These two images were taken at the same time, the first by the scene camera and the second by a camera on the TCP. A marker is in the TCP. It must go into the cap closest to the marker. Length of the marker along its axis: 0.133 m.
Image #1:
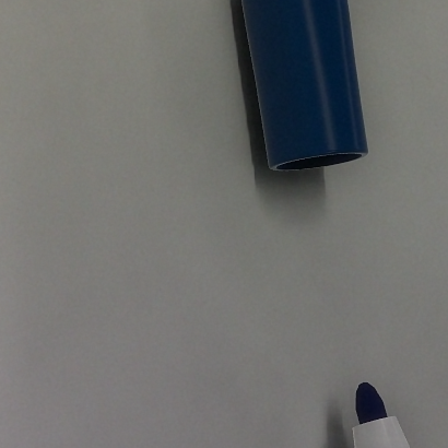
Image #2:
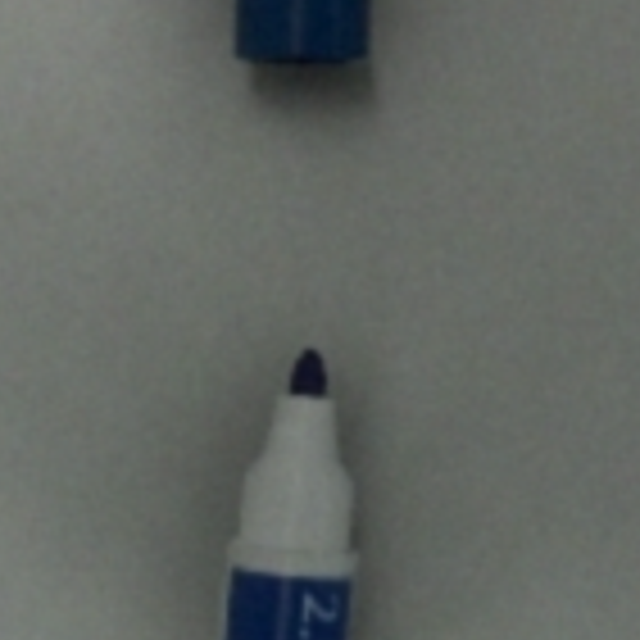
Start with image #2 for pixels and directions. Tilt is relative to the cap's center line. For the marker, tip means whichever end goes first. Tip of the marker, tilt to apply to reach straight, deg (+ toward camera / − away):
14.0°

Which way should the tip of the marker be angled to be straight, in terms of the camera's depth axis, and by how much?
Toward the camera, 14.0°

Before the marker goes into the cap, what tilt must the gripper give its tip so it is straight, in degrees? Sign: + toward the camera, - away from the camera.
+14.0°

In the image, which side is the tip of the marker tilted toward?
Right

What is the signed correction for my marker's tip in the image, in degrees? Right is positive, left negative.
-4.0°

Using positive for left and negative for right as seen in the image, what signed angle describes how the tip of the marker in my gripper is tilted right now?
-4.0°

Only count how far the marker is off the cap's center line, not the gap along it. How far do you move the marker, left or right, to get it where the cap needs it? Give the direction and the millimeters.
2 mm left
